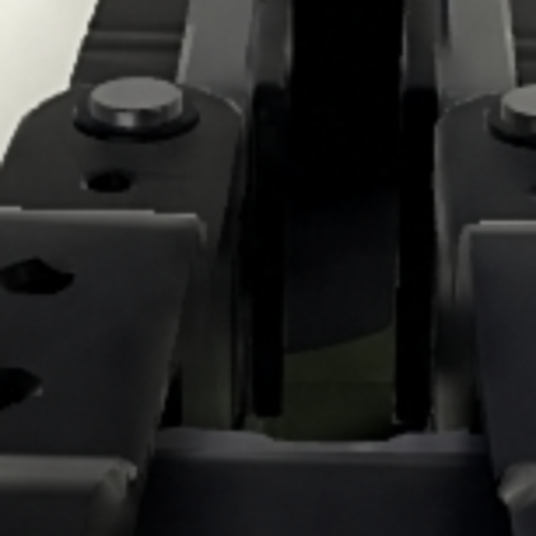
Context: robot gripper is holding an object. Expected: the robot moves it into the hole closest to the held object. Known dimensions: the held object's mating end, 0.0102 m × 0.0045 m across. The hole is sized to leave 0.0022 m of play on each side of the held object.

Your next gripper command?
Roll the object 25.2 deg clockwise, as seen from its back end. Move the object 2.1 mm right and 7.3 mm to the near side. Then slide it straight in.
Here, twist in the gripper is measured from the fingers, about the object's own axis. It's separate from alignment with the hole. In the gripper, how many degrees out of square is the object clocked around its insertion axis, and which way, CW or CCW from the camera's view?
26.0° CCW
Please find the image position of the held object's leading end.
x=329, y=343
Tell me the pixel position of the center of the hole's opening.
x=355, y=412
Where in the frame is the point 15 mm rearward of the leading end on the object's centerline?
x=331, y=171
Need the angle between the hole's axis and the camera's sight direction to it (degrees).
58.0
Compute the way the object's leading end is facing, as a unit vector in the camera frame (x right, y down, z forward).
[-0.03, 0.93, 0.36]
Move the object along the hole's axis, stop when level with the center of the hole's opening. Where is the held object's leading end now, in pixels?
x=328, y=362
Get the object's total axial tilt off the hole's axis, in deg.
0.6
